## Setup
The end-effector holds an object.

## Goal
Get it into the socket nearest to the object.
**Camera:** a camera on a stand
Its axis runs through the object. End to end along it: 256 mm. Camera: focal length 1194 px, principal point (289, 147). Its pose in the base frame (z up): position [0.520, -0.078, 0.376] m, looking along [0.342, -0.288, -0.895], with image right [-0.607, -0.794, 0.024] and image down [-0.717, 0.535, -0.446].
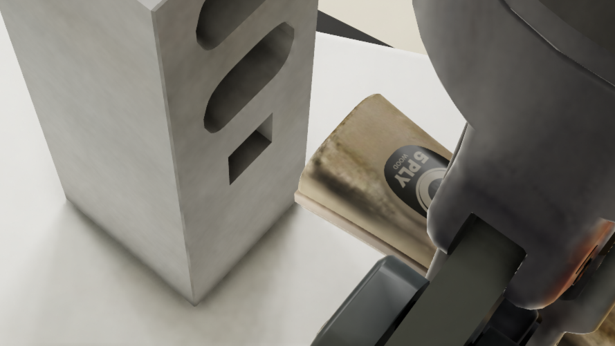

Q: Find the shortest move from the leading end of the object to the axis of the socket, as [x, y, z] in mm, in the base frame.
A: [0.2, -0.7, -0.2]

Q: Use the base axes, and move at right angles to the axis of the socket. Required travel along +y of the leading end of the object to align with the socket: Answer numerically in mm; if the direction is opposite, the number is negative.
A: -0.7

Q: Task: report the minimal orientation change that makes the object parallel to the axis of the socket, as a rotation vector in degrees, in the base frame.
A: [1, -3, 0]

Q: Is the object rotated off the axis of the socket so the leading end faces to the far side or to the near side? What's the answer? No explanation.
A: far side

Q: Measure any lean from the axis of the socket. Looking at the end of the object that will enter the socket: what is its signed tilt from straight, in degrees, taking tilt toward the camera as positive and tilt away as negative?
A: -3.2°

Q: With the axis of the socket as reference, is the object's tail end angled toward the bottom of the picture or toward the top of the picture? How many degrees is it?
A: up, 1.3°

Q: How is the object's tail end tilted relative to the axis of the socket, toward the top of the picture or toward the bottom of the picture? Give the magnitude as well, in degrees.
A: up, 1.3°
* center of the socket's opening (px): (249, 77)
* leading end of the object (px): (336, 146)
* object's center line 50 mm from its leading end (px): (503, 268)
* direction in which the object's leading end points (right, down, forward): [-0.76, -0.56, 0.33]
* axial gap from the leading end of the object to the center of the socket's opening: 28.7 mm
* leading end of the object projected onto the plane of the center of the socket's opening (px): (247, 79)
